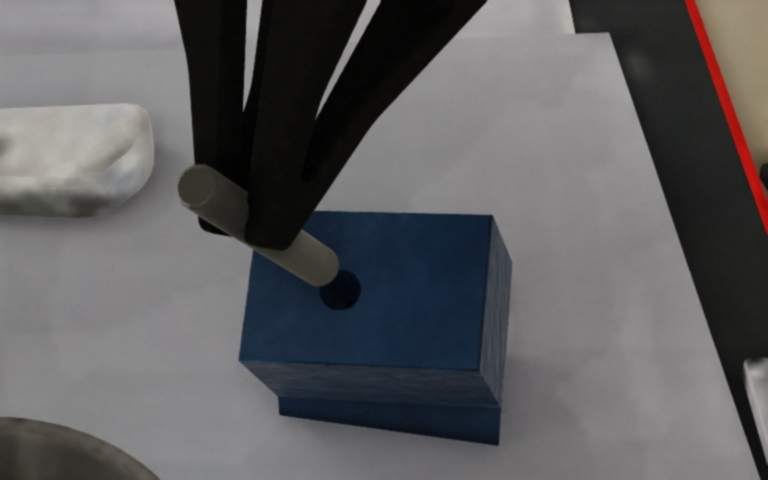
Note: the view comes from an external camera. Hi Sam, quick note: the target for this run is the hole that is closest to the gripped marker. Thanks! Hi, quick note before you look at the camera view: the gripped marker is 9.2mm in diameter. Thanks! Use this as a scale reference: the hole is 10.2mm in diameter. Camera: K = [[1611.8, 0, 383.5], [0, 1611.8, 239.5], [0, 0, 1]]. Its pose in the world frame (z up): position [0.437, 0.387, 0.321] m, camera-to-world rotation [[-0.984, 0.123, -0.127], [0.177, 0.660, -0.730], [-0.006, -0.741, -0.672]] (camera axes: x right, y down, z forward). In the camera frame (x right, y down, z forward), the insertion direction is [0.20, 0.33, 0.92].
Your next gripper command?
Tilt the gripped marker's rear end 7° right and 4° up in the image, pivoting on its leading end. Shift the gripped marker 1 mm left and 1 mm up in the image. Then guide it straight in.

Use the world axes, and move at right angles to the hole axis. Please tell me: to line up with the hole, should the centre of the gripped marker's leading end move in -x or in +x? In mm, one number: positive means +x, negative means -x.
0

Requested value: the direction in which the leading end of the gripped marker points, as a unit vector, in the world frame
[-0.41, -0.44, -0.80]

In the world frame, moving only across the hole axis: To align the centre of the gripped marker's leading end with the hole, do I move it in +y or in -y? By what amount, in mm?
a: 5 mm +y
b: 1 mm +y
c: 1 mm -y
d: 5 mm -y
c

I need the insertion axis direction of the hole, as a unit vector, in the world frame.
[-0.28, -0.42, -0.87]

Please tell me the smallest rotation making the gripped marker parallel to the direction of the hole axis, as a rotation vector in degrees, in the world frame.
[3, -8, 3]

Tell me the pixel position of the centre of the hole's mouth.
(340, 290)

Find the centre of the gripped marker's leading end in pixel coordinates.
(321, 267)

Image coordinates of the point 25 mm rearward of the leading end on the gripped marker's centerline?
(278, 239)

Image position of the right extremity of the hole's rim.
(361, 288)

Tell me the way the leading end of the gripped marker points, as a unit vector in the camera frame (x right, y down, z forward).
[0.33, 0.25, 0.91]

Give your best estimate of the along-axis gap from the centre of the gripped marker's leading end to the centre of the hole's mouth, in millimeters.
21

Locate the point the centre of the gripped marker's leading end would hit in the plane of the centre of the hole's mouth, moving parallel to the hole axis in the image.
(342, 295)
